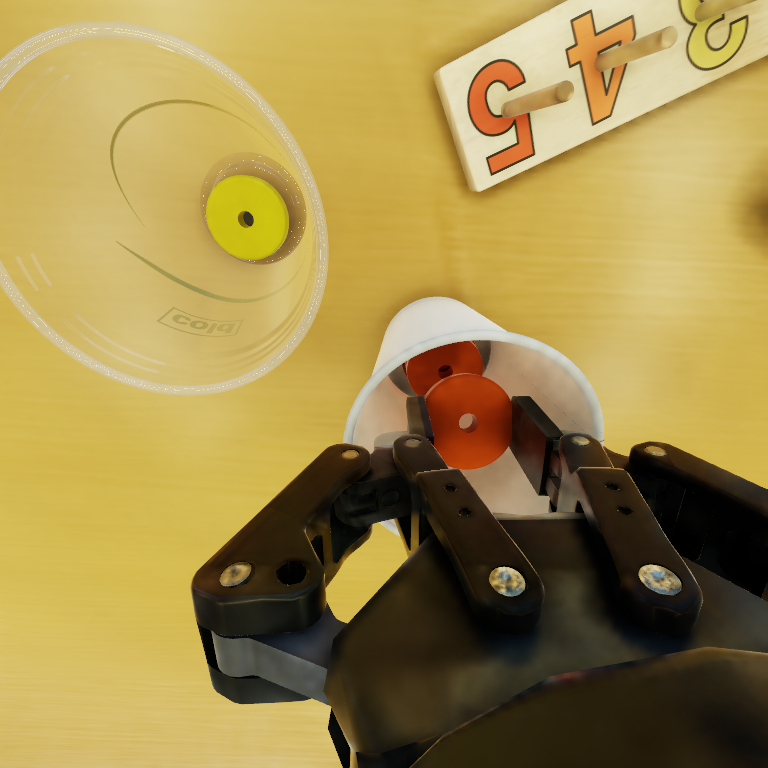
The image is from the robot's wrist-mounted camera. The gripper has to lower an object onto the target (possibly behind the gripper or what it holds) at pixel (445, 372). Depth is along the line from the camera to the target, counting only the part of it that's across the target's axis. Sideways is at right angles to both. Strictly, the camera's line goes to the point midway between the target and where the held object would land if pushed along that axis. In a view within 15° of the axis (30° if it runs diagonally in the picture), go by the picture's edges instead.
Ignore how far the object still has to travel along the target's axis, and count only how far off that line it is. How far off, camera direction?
3.7 mm too far from the camera.
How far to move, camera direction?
3.7 mm toward the camera.
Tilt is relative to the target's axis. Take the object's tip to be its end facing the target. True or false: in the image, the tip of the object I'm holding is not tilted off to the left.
False
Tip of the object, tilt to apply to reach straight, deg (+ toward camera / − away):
19°
